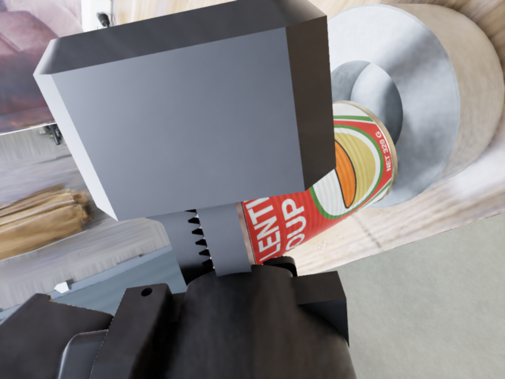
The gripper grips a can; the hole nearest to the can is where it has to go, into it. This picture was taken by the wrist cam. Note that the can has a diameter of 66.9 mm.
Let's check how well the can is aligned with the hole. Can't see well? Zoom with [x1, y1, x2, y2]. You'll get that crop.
[195, 0, 505, 310]
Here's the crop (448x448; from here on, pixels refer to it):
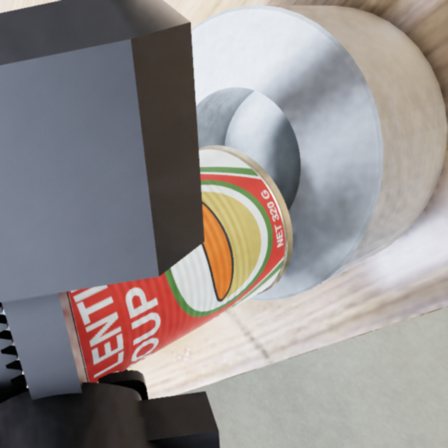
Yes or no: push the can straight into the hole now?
No. Tilt the can's tail end 5.4° up in the image and 7.1° closer to the camera, pivoting on its leading end. Shift the can 22.8 mm up in the image and 3.8 mm farther from the camera. Then guide it straight in.
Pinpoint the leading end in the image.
[226, 222]
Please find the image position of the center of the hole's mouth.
[231, 166]
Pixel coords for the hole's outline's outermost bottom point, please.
[250, 238]
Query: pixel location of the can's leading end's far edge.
[180, 231]
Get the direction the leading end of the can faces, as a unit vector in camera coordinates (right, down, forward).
[0.84, -0.38, 0.40]
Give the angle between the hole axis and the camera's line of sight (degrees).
39.3
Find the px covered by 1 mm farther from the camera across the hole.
1.8
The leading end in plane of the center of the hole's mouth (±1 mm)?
no
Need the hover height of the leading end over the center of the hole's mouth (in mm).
17.0
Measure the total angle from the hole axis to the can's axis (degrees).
8.9
